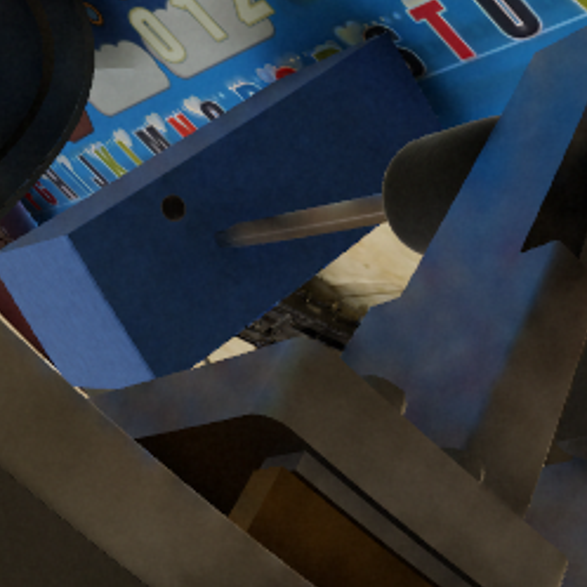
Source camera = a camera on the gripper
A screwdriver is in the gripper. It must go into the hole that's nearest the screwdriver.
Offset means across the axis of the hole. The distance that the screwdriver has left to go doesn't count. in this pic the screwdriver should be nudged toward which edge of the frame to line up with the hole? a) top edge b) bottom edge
a
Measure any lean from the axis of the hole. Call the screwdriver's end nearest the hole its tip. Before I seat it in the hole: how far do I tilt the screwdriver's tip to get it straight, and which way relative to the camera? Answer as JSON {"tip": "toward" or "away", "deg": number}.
{"tip": "toward", "deg": 2}
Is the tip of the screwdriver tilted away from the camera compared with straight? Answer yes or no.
yes
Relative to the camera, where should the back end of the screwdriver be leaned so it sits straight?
Away from the camera
